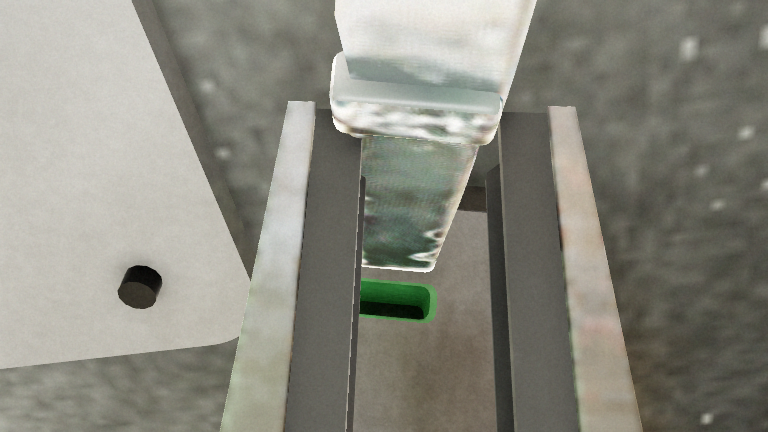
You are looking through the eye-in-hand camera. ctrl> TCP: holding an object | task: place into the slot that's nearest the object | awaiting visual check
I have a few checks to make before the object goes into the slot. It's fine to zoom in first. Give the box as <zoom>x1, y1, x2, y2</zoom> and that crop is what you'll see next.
<zoom>280, 160, 500, 380</zoom>
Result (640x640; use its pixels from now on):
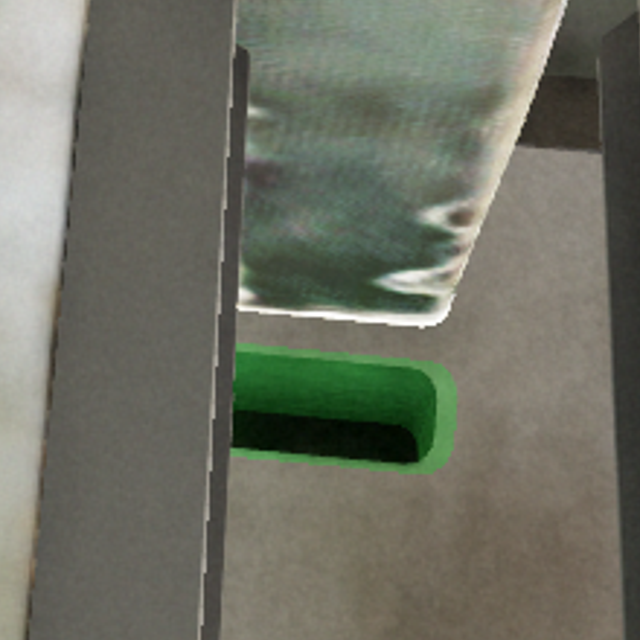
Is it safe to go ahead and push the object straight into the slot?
No. Move the object 0.9 mm to the left and 6.9 mm toward the bottom of the picture. Then slide it straight in.
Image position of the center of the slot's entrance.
(320, 407)
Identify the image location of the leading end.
(334, 282)
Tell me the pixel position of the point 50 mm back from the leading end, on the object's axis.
(357, 113)
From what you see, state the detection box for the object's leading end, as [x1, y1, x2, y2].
[218, 234, 449, 332]
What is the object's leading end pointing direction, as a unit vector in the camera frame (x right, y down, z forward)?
[-0.02, 0.29, 0.96]
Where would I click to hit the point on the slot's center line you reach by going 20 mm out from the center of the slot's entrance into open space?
(323, 367)
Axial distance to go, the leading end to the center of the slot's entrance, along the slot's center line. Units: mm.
Hard to tell when looking along the axis: roughly 18 to 42 mm. A look from the side would settle it.
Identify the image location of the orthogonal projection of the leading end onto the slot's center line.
(324, 356)
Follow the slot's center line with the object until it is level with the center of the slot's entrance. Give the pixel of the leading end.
(329, 341)
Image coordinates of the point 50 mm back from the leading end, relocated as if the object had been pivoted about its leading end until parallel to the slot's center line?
(350, 112)
